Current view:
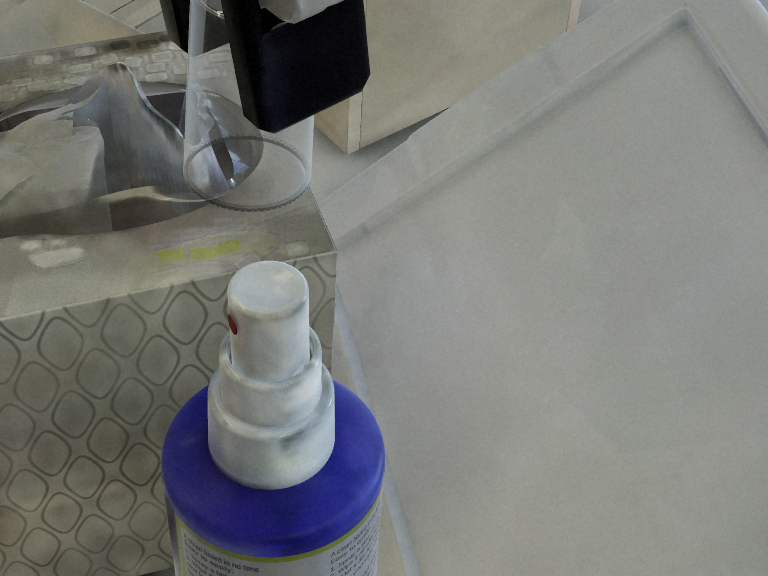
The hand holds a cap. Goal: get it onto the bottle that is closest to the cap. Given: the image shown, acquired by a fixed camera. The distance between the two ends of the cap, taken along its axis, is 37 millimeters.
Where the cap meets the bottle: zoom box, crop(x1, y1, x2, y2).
crop(70, 100, 390, 420)
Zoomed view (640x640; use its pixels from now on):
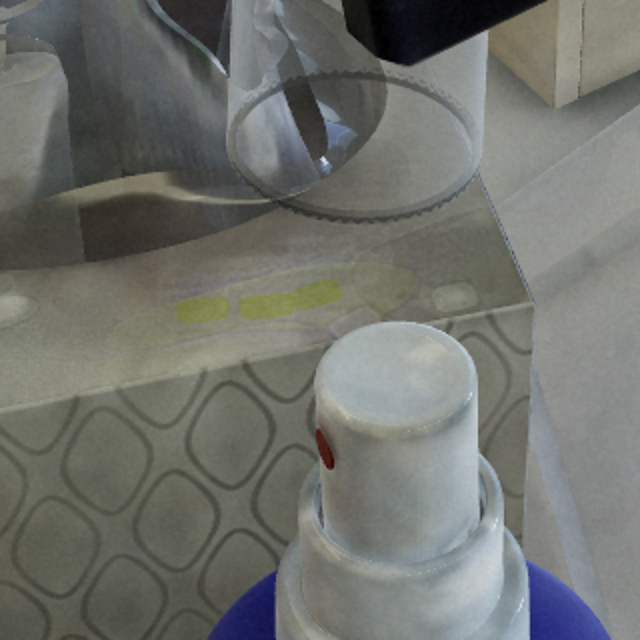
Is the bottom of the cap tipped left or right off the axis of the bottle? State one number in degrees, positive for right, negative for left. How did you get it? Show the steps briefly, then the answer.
Bottom at (355, 146)
10 mm back along its center line: (359, 54)
If it were straight, that would be at (351, 60)
The difference has a component of 8.2 px right
At about 11.4 px/mm, that's 8.2 / 11.4 = 0.7 mm
Its top leans asin(0.7 / 10) = 4° that way, so its bottom points left
=> -4
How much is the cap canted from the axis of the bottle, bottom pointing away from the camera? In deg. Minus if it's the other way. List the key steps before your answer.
If it were straight, the cap would be seen about 49° from end-on
It's seen about 54° from end-on
Its top leans 54 - 49 = 5° away from the camera, so its bottom points towards the camera
=> -5
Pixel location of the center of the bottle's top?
(395, 373)
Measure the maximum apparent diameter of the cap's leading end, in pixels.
256 px
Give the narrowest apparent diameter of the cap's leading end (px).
150 px
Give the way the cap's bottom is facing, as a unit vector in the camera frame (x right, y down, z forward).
[-0.10, 0.75, 0.65]
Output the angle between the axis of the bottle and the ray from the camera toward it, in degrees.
44°
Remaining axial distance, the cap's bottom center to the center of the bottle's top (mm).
29.6 mm
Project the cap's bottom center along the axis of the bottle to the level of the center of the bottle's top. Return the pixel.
(365, 373)
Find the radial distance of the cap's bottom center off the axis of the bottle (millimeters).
3.0 mm
